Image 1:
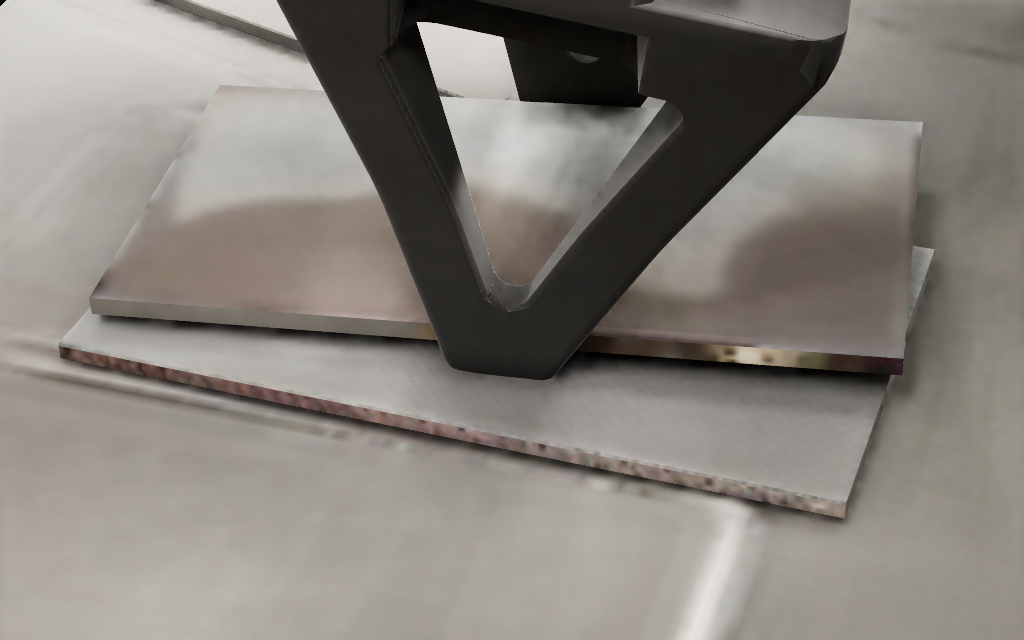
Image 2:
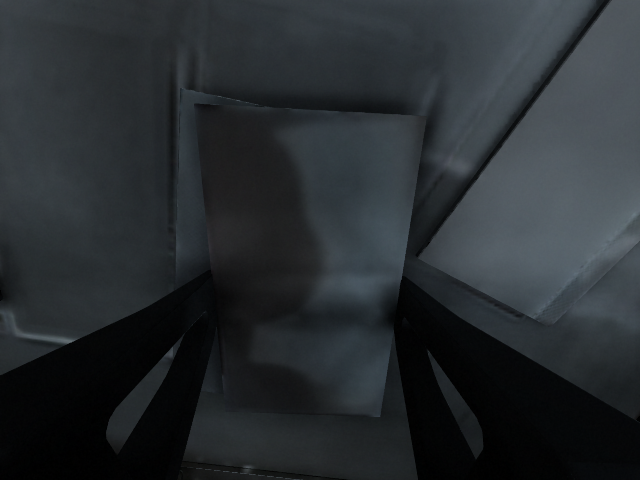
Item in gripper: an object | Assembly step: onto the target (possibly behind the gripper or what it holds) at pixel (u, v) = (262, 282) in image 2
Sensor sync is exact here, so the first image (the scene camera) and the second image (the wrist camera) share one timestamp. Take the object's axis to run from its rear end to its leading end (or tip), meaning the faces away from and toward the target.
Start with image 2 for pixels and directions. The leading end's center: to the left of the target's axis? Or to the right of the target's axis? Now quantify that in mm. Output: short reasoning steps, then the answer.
Leading end at (307, 289), target at (262, 282)
Gap along the axis ≈ 2.5 mm
Pushed straight on, it lands at (307, 285)
Its miss has a component of 44.6 px to the right
Scale that way ≈ 2.86 px/mm
Offset = 44.6 / 2.86 = 15.6 mm
=> right, 15.6 mm
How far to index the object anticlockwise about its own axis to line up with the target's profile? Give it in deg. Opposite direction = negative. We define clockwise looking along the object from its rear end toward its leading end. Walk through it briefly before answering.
Across its leading end, its midline runs from (215, 286) to (397, 292)
Matched to the target, that would run from (215, 273) to (394, 304)
So it's rolled about 9° anticlockwise
=> -9
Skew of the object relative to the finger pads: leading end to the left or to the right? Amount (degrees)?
Hard to tell from this view: probably between 5° left and 24° right. I'd look again from closer, or from another side.
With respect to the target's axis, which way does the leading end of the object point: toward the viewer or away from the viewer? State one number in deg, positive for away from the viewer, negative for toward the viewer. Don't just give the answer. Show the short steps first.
If it were straight, the object would be seen about 33° from end-on
It's seen about 32° from end-on
Its rear end leans 33 - 32 = 1° toward the viewer, so its leading end points away from the viewer
=> +1
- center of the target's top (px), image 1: (505, 295)
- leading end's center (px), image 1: (526, 221)
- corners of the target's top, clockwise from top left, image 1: (241, 132), (938, 247), (848, 506), (54, 345)
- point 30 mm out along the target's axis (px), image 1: (498, 117)
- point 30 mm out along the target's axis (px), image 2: (244, 342)
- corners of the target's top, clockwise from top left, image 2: (178, 86), (394, 133), (316, 408), (170, 387)
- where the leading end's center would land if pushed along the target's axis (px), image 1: (526, 235)
